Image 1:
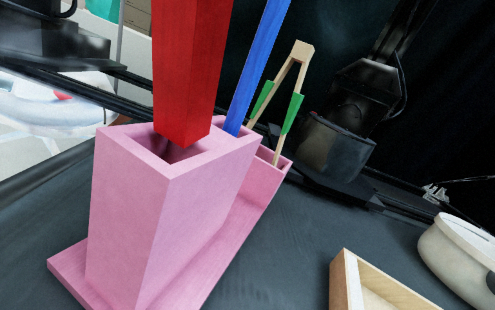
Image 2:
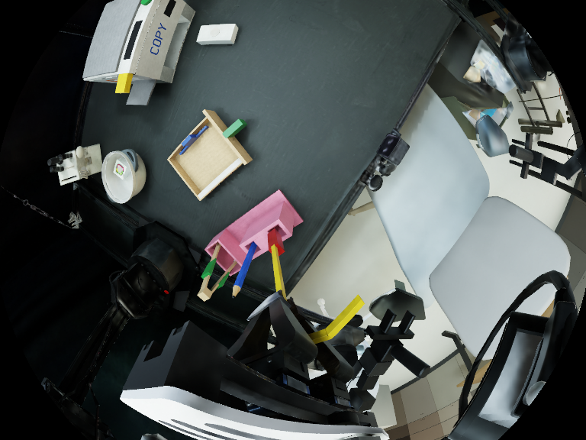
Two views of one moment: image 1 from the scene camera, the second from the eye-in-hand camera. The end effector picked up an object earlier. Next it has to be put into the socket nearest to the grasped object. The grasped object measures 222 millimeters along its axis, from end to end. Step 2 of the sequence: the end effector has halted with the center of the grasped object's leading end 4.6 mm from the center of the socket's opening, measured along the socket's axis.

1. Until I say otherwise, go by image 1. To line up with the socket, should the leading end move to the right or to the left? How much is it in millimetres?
left, 3.4 mm
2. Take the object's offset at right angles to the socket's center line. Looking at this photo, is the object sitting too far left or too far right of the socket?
It's sitting too far right.
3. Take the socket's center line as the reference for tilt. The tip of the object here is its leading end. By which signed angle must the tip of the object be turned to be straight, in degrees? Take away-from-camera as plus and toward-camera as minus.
-10.8°
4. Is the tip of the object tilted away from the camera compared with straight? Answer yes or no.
yes
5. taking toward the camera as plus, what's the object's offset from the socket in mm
-1.4 mm
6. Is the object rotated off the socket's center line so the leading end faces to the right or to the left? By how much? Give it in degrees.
right, 8.4 degrees
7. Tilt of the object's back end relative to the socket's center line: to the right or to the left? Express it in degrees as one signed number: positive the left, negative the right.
8.4
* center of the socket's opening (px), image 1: [170, 142]
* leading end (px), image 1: [182, 132]
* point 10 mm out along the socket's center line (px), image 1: [176, 118]
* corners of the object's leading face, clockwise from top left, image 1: [152, 130], [181, 118], [209, 134], [183, 149]
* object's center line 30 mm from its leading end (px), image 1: [189, 50]
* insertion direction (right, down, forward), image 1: [-0.37, 0.84, 0.39]
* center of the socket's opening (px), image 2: [276, 233]
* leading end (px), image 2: [274, 234]
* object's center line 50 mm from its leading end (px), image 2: [276, 247]
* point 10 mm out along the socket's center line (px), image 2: [276, 236]
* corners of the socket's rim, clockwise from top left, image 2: [266, 231], [278, 224], [286, 234], [275, 241]
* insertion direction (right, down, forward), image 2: [0.05, -0.41, 0.91]
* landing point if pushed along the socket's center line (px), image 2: [274, 233]
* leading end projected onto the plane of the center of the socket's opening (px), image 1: [179, 142]
